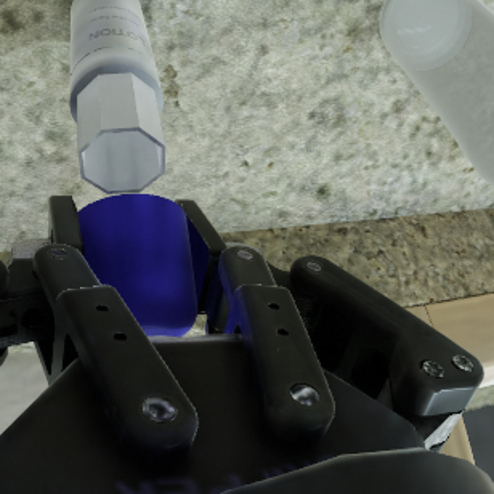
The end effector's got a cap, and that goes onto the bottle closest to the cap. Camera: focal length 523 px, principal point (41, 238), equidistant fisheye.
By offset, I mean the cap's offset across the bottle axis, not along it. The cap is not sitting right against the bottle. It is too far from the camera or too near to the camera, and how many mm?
Too far from the camera, by 7.1 mm.

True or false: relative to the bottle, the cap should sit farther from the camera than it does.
False

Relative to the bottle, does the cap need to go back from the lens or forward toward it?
Forward toward the lens, 7.1 mm.

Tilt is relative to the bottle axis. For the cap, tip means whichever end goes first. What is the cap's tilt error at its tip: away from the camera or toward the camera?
The tip is off by 13° toward the camera.
